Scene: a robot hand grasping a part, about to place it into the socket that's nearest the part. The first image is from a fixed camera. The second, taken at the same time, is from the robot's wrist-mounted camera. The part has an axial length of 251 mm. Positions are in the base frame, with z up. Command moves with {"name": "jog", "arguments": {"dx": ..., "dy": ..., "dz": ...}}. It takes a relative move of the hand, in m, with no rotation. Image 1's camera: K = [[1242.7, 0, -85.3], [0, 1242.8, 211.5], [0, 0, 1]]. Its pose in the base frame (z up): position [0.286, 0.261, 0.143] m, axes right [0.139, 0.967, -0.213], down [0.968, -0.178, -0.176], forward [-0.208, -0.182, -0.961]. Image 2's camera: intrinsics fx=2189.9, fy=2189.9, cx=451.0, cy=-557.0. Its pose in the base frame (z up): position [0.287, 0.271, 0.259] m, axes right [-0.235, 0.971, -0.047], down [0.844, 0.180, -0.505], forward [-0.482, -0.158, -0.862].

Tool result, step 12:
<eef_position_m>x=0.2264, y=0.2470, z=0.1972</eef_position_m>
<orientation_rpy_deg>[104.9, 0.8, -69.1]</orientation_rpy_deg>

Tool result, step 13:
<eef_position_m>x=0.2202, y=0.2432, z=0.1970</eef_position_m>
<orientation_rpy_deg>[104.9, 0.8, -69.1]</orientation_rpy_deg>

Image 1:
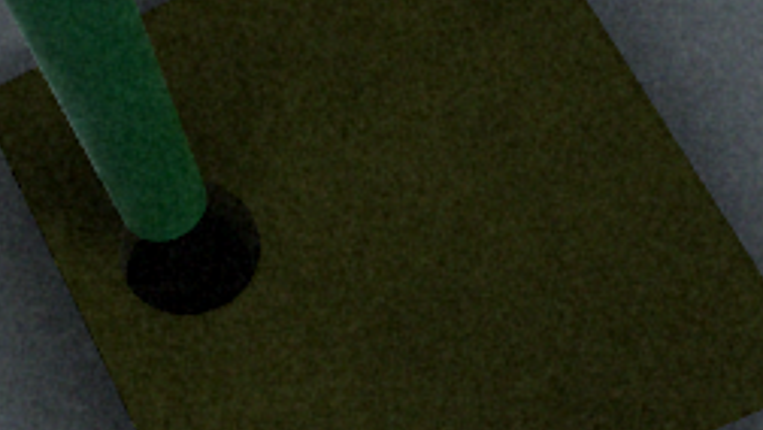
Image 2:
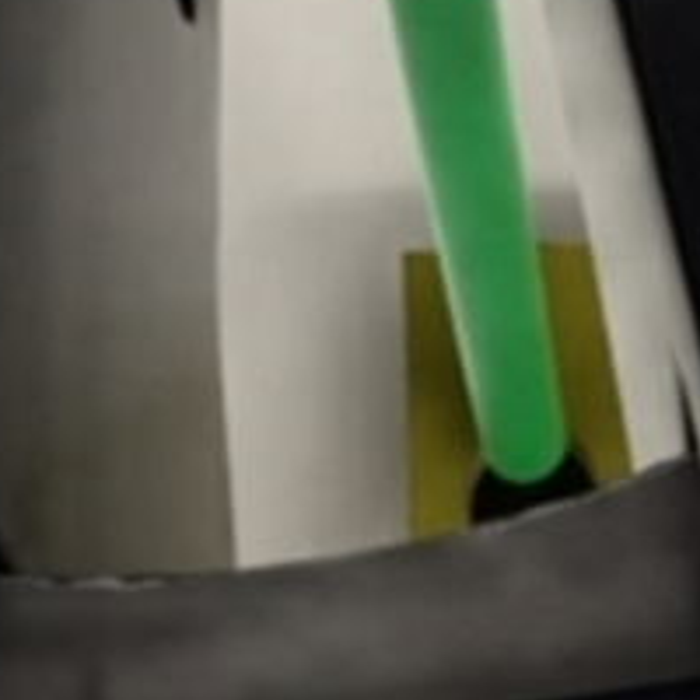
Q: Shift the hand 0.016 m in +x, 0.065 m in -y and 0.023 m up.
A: {"name": "jog", "arguments": {"dx": 0.0160, "dy": -0.0650, "dz": 0.0230}}
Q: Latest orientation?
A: [104.9, 0.8, -69.1]
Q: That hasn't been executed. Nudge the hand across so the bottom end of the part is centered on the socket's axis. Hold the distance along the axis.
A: {"name": "jog", "arguments": {"dx": 0.0037, "dy": 0.0016, "dz": 0.0000}}
